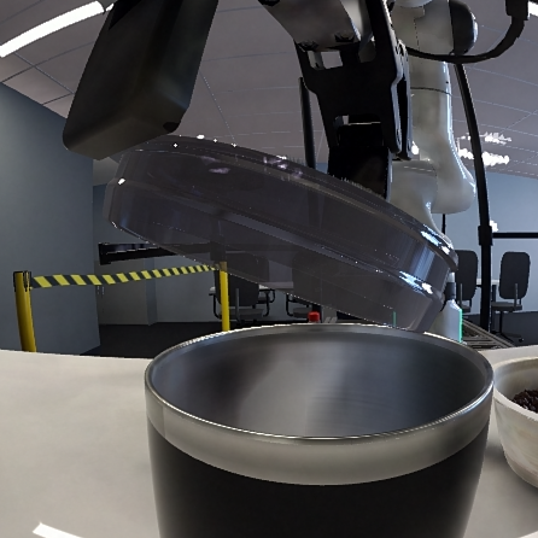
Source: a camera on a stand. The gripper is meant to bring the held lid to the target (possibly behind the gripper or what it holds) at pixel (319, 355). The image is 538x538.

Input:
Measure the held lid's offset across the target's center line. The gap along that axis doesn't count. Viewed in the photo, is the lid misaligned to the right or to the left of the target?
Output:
Left

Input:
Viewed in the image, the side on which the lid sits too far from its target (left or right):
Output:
Left

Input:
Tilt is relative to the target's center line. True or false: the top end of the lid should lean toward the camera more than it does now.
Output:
False

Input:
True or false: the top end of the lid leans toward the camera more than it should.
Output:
True

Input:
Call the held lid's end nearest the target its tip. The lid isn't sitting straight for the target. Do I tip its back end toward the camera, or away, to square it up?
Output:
Away

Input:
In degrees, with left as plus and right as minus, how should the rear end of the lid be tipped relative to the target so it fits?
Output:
+22.0°

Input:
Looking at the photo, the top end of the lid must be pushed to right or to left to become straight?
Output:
left

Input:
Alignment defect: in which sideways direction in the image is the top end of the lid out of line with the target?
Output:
Right
